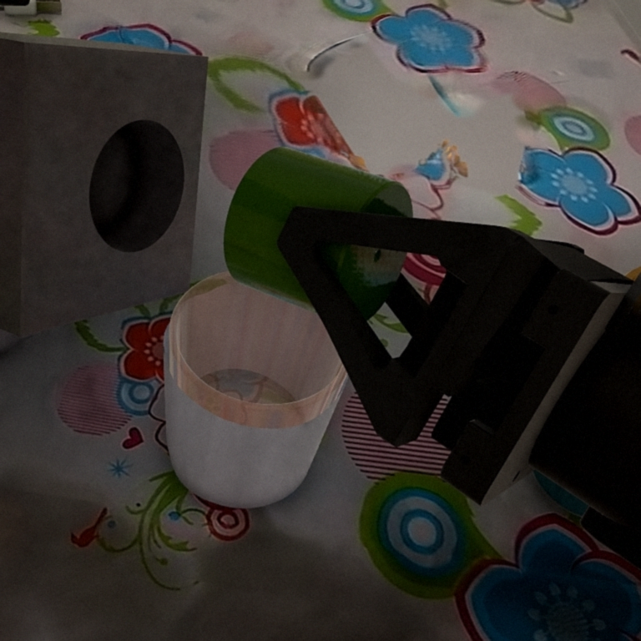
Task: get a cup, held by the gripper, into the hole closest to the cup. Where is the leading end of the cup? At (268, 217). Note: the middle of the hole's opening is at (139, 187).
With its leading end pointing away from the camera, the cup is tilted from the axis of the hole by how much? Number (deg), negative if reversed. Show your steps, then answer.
If it were straight, the cup would be seen about 56° from end-on
It's seen about 59° from end-on
Its back end leans 59 - 56 = 3° away from the camera, so its leading end points toward the camera
Final answer: -3

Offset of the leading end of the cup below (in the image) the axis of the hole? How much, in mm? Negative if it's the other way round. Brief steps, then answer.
Leading end at (268, 217), hole at (139, 187)
Gap along the axis ≈ 61.2 mm
Pushed straight in, it lands at (143, 184)
Its miss has a component of 3.7 px up in the image
Scale that way ≈ 2.55 px/mm
Offset = 3.7 / 2.55 = 1.5 mm
Final answer: -1.5

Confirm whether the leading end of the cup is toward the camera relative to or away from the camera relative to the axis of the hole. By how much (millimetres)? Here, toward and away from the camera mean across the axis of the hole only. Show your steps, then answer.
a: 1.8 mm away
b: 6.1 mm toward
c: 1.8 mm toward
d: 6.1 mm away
Leading end at (268, 217), hole at (139, 187)
Gap along the axis ≈ 61.2 mm
Pushed straight in, it lands at (143, 184)
Its miss has a component of 3.2 px away from the camera
Scale that way ≈ 1.75 px/mm
Offset = 3.2 / 1.75 = 1.8 mm
Final answer: a

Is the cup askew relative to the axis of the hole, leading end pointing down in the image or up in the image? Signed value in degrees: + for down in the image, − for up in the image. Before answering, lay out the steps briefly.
Leading end at (268, 217)
30 mm back along its center line: (338, 242)
If it were straight, that would be at (339, 236)
The difference has a component of 5.8 px down in the image
At about 2.91 px/mm, that's 5.8 / 2.91 = 2.0 mm
Its back end leans asin(2.0 / 30) = 4° that way, so its leading end points up in the image
Final answer: -4
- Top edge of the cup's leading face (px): (290, 148)
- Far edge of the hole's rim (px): (181, 198)
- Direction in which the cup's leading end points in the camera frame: [-0.84, -0.34, 0.43]
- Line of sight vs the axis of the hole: 48°
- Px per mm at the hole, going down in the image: 2.5
